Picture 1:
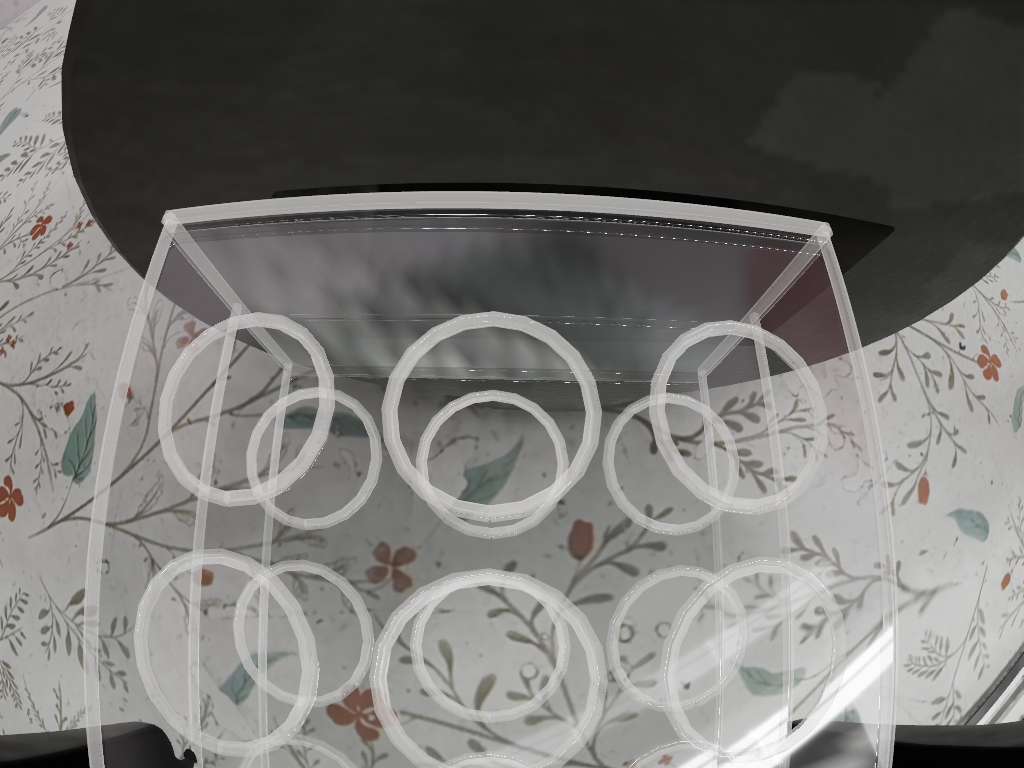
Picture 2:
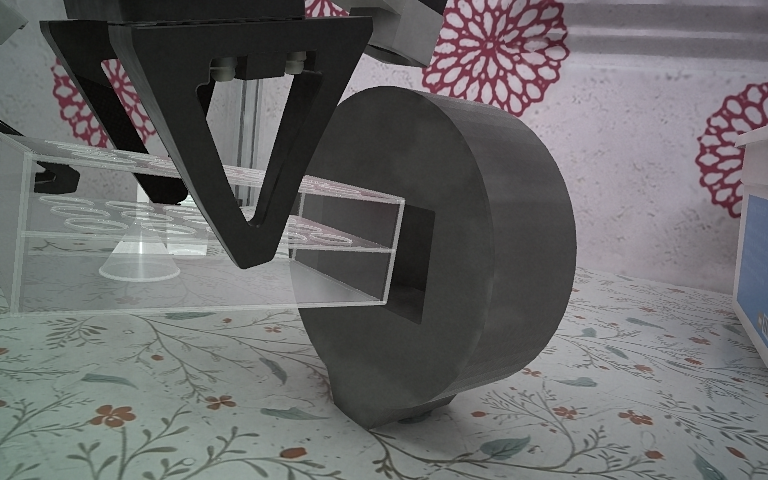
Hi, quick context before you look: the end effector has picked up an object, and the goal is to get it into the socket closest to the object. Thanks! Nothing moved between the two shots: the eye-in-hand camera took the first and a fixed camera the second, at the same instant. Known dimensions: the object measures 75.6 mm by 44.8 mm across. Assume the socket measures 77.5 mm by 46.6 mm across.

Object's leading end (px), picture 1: (495, 300)
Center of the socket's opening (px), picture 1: (587, 284)
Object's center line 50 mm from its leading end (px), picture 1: (489, 699)
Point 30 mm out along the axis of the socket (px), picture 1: (596, 494)
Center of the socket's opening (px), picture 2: (368, 248)
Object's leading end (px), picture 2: (343, 233)
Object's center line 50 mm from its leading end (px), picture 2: (242, 227)
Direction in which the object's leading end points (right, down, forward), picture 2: [0.76, 0.05, 0.65]
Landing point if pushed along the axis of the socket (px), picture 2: (351, 233)
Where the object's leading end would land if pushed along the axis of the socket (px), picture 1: (495, 269)
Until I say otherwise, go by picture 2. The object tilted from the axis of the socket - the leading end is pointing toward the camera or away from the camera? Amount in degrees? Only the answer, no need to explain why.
Away, 1°
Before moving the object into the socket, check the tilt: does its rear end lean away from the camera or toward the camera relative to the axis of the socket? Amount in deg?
Toward, 1°
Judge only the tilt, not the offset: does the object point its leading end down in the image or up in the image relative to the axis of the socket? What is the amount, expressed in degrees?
Down, 5°
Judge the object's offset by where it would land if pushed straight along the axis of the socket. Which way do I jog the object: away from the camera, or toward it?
toward
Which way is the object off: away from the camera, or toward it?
away
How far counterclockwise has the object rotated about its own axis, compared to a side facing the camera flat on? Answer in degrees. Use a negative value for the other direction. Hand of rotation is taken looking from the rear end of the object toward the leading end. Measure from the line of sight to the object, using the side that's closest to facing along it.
-9
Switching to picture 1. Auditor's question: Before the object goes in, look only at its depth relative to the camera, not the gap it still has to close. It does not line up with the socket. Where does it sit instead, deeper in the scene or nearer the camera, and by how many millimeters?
Nearer the camera, 5.1 mm
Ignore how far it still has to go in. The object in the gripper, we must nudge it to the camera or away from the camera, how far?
Away from the camera, 5.1 mm.
